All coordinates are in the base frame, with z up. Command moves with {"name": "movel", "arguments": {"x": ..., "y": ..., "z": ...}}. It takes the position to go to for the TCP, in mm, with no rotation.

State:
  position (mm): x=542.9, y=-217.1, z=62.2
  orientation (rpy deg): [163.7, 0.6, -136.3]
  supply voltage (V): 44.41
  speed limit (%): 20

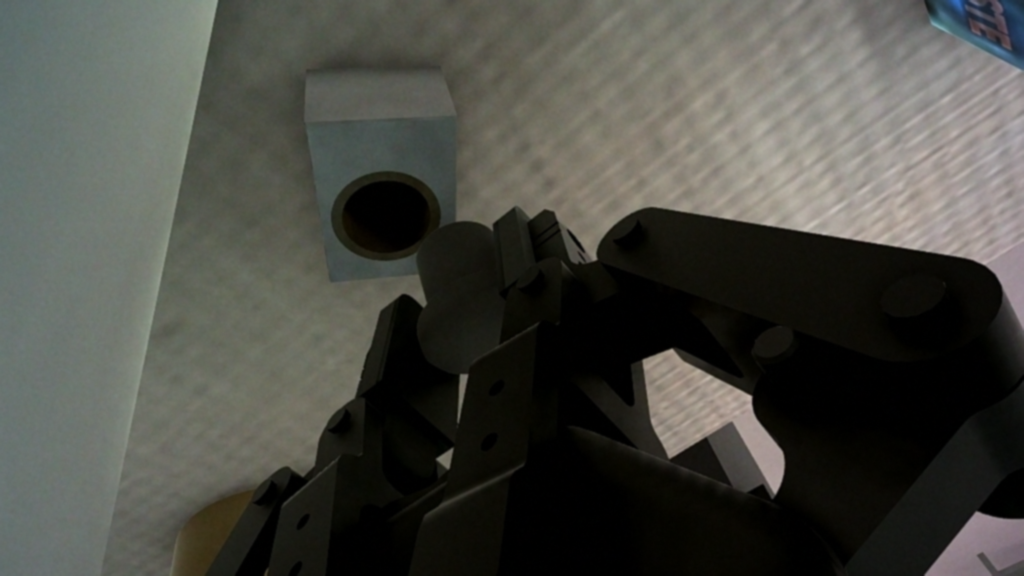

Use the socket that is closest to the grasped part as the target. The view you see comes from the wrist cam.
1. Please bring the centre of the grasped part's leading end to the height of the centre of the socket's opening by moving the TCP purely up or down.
{"name": "movel", "arguments": {"x": 542.9, "y": -217.1, "z": 46.4}}
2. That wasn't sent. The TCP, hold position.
{"name": "movel", "arguments": {"x": 542.9, "y": -217.1, "z": 62.2}}
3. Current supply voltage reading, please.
44.41 V
